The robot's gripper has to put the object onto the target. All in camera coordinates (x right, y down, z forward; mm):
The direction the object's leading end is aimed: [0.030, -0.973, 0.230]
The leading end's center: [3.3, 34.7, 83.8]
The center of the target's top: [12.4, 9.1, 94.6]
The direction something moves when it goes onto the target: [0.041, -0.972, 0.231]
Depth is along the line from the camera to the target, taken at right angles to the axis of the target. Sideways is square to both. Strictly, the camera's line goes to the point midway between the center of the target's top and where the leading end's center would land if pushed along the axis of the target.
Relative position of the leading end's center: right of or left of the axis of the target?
left
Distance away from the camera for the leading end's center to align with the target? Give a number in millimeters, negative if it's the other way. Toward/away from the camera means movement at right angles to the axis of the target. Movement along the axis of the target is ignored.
5
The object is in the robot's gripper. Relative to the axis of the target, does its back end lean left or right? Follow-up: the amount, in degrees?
right, 0.6°
